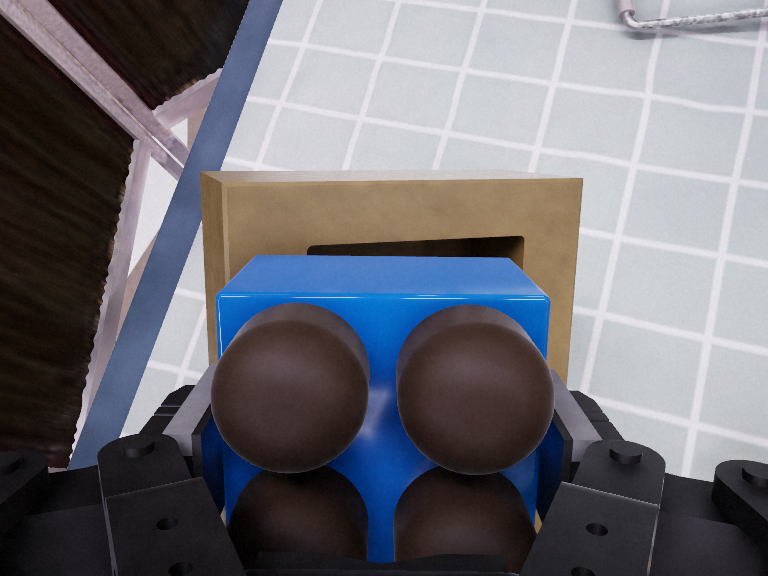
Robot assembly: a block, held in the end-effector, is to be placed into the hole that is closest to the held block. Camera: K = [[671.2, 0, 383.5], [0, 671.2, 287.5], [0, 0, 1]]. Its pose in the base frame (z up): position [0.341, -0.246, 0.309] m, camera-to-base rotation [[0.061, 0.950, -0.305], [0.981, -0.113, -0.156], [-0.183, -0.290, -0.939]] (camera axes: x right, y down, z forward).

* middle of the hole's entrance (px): (419, 353)
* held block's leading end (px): (381, 378)
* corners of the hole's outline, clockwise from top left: (306, 245), (524, 235), (512, 442), (309, 477)
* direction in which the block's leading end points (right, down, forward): [-0.01, -0.23, 0.97]
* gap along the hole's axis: 13.9 mm
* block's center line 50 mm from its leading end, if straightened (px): (480, 472)
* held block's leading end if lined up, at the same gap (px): (441, 370)
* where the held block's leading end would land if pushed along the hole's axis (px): (362, 360)
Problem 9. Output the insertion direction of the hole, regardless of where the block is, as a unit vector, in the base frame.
[-0.50, -0.47, -0.72]
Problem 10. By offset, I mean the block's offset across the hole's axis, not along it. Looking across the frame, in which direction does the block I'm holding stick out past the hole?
To the left.
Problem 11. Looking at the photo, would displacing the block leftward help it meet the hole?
No
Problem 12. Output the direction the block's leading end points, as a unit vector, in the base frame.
[-0.52, -0.13, -0.85]
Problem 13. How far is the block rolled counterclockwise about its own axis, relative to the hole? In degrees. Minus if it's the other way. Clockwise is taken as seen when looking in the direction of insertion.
0
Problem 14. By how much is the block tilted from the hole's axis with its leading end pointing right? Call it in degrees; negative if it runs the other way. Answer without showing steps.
+21
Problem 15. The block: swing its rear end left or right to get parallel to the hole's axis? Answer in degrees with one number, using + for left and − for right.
-21
